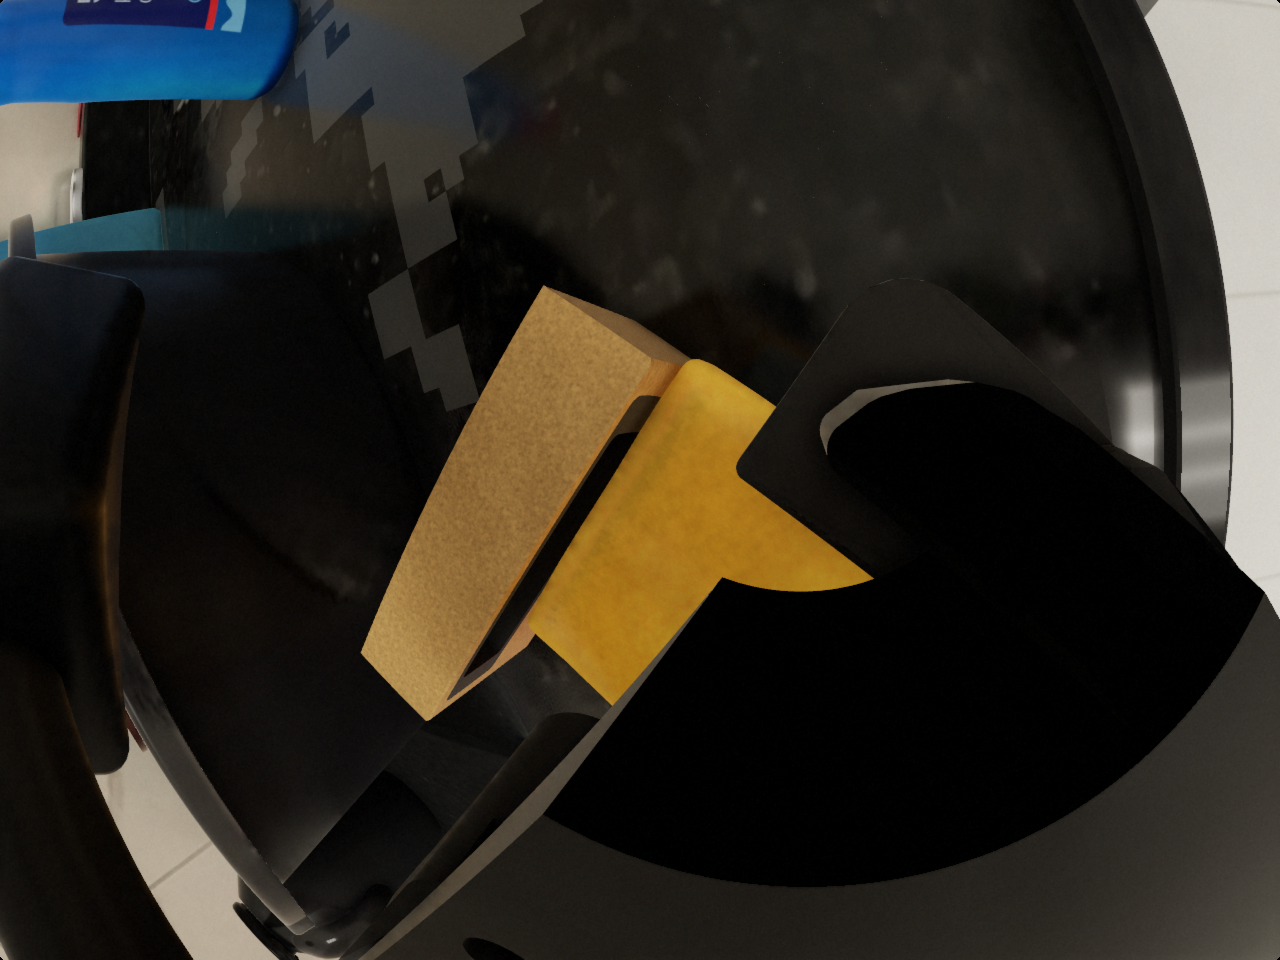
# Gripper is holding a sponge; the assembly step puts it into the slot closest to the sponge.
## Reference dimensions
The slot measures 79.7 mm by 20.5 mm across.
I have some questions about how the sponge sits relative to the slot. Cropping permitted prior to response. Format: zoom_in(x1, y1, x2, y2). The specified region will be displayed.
zoom_in(300, 150, 930, 780)
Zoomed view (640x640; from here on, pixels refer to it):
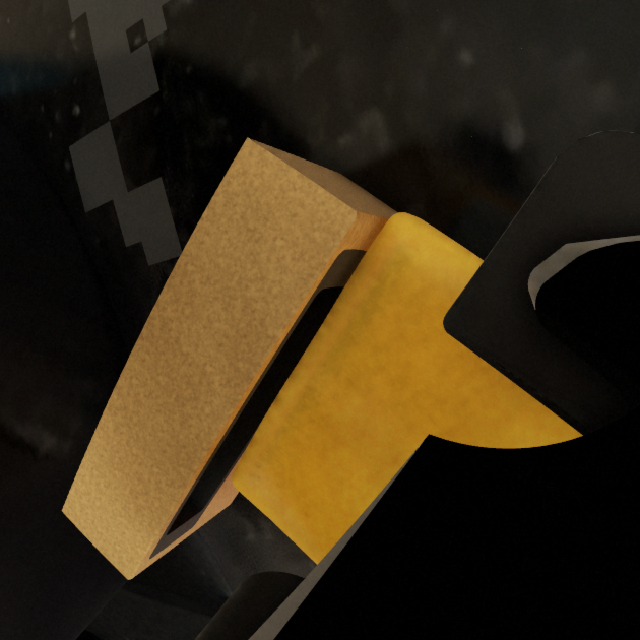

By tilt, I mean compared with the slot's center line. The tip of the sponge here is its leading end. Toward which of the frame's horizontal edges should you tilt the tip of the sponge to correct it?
Toward the bottom edge

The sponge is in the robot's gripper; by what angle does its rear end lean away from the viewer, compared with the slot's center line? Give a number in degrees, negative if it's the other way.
-10

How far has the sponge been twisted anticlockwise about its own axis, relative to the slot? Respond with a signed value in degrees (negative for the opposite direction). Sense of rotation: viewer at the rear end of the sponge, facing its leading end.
-1

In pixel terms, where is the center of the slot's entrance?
(249,421)

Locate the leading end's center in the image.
(319,353)

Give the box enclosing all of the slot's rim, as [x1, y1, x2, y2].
[163, 284, 352, 538]

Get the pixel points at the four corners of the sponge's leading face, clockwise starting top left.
(390,207), (419,222), (267,462), (224,477)

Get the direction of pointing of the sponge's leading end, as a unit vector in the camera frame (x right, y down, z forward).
[-0.73, -0.58, 0.35]

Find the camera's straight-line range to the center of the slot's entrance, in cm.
13.6 cm

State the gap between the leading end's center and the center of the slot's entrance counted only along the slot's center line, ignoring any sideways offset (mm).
3.1

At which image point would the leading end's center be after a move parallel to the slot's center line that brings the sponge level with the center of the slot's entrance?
(309,345)
